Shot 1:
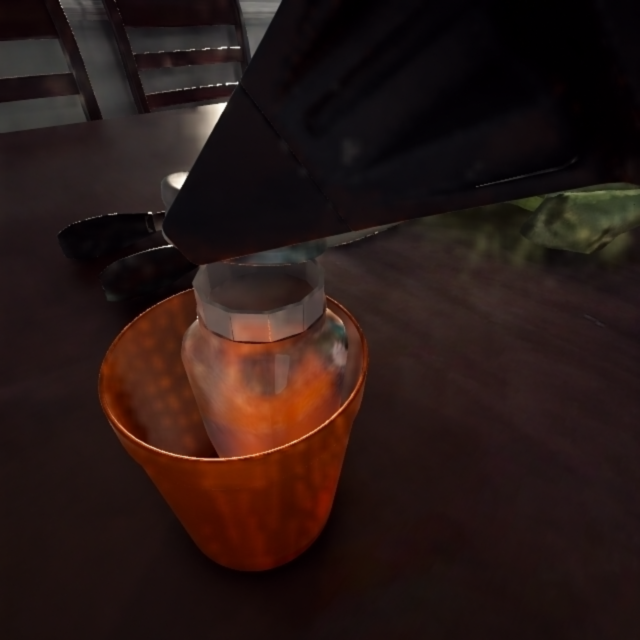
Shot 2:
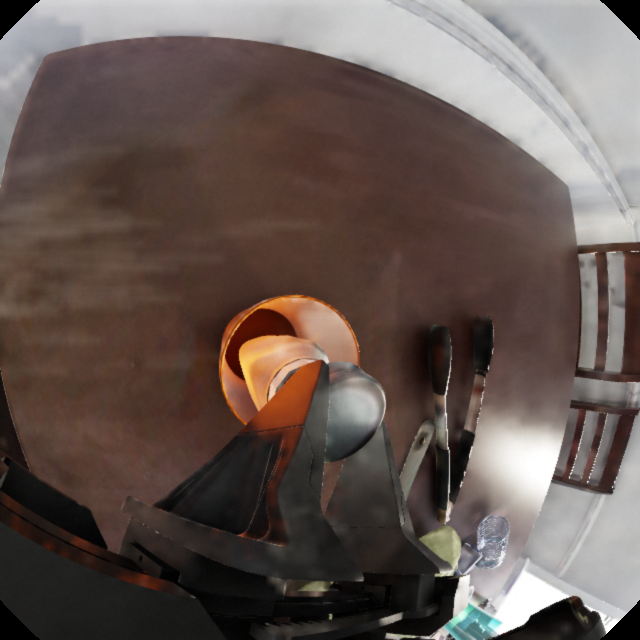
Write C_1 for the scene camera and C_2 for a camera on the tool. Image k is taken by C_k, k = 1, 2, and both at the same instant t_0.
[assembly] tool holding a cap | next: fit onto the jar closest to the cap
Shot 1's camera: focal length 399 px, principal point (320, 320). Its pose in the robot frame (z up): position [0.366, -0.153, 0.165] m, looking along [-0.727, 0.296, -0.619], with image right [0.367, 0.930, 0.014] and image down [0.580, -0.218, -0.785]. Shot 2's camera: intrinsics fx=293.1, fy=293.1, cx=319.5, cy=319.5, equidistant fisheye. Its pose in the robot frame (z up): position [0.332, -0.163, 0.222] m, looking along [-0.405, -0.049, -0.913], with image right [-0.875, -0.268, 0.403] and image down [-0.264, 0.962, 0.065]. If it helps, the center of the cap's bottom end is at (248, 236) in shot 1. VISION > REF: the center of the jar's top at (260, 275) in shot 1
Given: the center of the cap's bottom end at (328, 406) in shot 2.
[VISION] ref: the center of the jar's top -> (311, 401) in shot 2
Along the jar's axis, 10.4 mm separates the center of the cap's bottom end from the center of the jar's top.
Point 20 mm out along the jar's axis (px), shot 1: (253, 205)
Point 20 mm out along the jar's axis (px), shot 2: (331, 417)
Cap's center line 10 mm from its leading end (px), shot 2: (340, 419)
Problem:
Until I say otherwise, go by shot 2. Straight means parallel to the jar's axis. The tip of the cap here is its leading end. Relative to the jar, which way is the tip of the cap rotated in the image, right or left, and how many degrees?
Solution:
Left, 3 degrees
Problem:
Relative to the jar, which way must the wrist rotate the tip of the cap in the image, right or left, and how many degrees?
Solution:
Right, 3 degrees
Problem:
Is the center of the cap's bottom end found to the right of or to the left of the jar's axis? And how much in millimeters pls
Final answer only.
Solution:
Right, 3.6 mm
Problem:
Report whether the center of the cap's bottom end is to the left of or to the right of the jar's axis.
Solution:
Right
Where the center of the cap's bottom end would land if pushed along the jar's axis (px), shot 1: (251, 270)
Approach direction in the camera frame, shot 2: [-0.40, -0.07, 0.91]
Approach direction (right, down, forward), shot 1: [-0.01, 0.79, 0.62]
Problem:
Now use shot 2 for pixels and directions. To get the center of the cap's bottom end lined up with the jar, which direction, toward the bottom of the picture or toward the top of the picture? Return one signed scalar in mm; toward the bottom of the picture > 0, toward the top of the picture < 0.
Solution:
0.6
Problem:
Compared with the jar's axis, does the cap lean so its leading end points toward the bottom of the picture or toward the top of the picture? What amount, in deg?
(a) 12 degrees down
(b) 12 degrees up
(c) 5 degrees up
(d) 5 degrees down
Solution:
b
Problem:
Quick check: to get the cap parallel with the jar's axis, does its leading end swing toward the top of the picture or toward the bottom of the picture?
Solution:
Down
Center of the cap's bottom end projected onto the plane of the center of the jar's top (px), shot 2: (318, 399)
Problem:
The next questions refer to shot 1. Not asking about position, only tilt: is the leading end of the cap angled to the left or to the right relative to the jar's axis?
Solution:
Left
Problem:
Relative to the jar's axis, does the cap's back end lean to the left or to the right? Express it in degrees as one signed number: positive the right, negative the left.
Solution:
9
